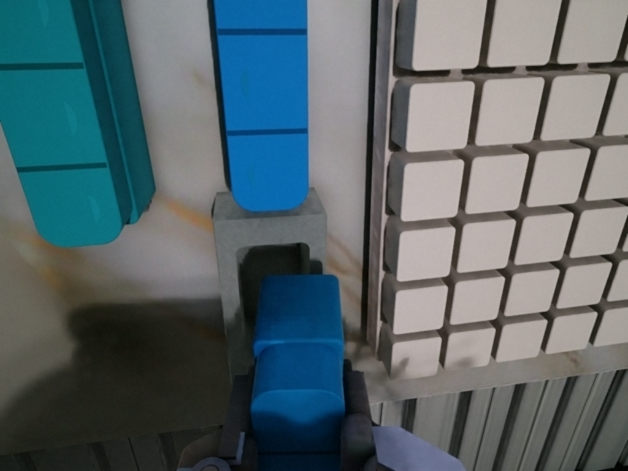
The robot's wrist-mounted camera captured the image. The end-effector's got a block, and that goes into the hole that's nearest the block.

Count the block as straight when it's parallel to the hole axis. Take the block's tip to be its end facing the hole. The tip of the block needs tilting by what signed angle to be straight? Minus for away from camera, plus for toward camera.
-3°

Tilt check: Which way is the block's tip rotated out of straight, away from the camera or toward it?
The tip is rotated 3° toward the camera.

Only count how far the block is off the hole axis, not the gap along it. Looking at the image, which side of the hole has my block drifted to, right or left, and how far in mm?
Right, 9.6 mm

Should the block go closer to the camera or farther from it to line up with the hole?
Closer

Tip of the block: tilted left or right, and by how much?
Right by 9°

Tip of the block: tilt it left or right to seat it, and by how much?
Left by 9°

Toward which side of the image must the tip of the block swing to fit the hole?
Left
